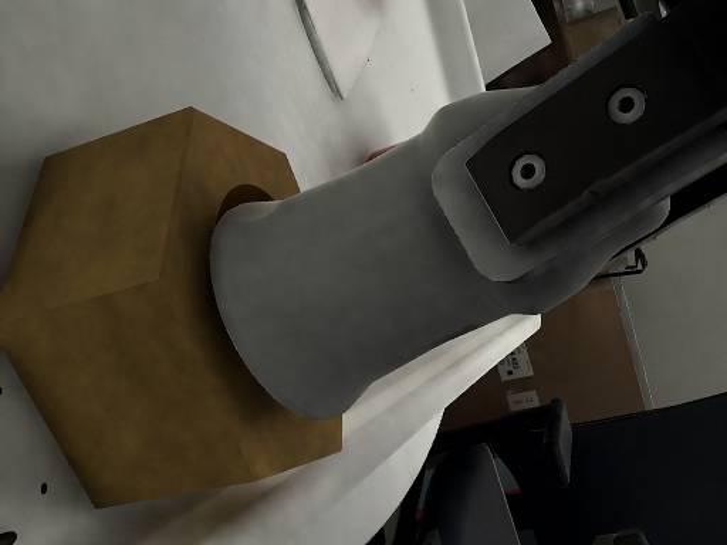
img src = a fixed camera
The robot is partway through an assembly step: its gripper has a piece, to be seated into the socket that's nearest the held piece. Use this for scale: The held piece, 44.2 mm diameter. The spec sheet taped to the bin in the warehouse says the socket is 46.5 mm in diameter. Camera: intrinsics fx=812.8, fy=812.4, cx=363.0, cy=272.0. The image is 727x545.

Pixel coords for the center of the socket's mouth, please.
(274, 292)
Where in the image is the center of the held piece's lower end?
(285, 312)
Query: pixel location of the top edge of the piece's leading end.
(239, 208)
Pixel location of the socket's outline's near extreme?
(221, 304)
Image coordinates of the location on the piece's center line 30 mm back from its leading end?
(419, 246)
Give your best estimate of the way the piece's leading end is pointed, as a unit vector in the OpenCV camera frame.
[-0.83, 0.41, 0.38]
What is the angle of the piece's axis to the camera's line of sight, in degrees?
62°
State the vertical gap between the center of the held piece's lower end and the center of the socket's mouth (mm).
6.3 mm
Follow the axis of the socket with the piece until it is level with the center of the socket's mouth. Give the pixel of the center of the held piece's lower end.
(256, 319)
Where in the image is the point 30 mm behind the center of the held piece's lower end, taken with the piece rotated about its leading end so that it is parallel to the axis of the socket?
(433, 275)
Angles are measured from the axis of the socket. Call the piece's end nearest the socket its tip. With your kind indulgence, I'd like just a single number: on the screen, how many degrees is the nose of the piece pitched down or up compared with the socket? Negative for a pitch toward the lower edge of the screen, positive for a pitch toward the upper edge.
-11°
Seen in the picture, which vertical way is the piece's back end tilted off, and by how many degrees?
Up, 11°
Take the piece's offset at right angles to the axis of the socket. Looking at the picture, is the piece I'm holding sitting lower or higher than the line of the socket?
lower
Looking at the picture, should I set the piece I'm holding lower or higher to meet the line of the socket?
higher
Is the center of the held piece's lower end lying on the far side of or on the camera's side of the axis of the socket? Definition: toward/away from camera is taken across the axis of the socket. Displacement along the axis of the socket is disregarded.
camera's side
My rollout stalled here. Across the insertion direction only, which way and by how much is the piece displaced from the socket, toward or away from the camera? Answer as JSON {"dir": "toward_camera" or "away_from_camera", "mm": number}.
{"dir": "toward_camera", "mm": 11.1}
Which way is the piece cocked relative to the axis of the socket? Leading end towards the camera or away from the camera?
away
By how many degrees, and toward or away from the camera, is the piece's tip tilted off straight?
4 degrees, away from the camera.
